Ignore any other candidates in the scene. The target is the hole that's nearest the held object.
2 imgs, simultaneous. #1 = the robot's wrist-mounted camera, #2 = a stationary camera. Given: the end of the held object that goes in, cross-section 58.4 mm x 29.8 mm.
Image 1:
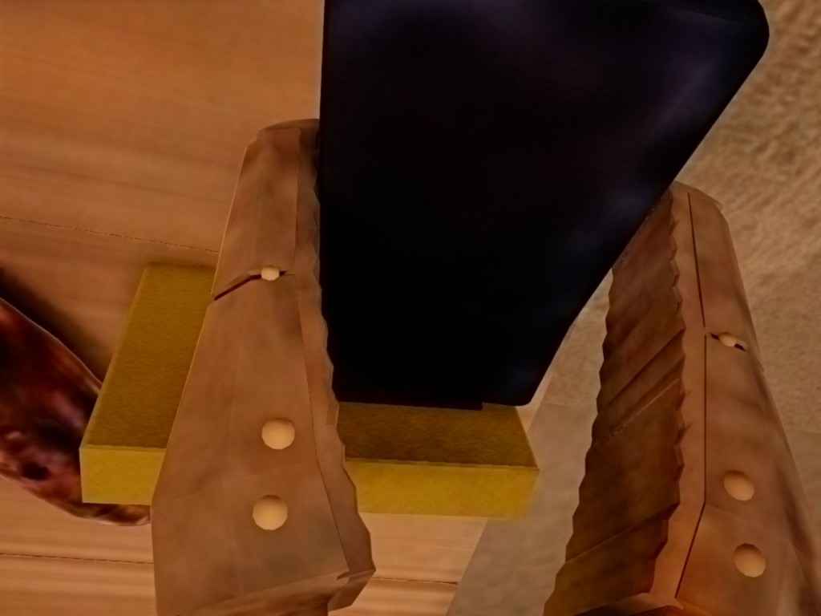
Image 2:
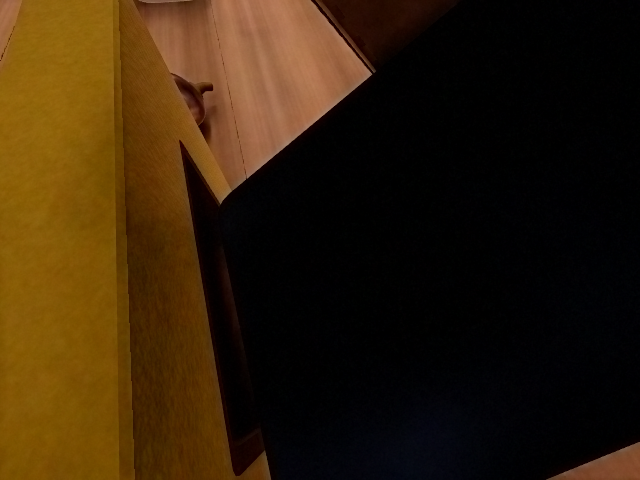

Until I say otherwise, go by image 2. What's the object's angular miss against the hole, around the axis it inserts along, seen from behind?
7 degrees clockwise

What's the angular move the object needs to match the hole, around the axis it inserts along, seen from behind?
7 degrees counterclockwise

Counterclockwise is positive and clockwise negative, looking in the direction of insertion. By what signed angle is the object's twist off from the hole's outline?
-7°

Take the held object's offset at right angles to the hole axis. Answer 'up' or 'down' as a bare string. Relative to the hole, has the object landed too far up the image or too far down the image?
down

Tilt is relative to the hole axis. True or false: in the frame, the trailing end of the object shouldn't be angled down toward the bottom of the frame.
False

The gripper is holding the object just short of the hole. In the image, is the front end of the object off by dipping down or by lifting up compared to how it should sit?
down

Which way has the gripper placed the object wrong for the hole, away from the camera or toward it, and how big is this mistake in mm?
Toward the camera, 11.7 mm.

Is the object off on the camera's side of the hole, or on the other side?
the camera's side

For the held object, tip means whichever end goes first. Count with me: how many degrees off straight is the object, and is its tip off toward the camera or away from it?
24 degrees, away from the camera.

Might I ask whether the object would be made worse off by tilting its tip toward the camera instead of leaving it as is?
No
